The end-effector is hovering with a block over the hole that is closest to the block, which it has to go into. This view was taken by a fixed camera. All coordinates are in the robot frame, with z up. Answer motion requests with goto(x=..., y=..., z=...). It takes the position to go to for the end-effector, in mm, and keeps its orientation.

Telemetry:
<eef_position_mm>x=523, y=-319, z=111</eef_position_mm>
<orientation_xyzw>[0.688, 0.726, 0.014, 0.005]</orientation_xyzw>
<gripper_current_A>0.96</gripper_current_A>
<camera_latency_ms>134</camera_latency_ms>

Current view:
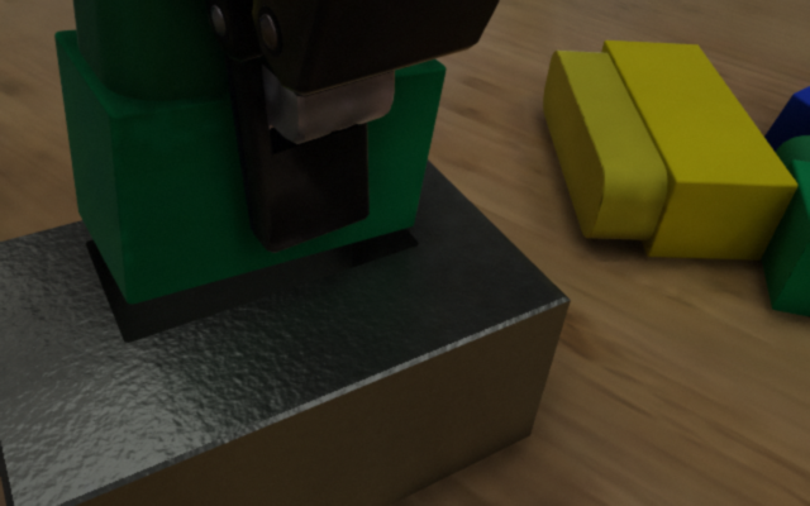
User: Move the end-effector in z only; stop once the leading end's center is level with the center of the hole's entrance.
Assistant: goto(x=523, y=-319, z=104)
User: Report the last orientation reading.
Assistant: [0.688, 0.726, 0.014, 0.005]
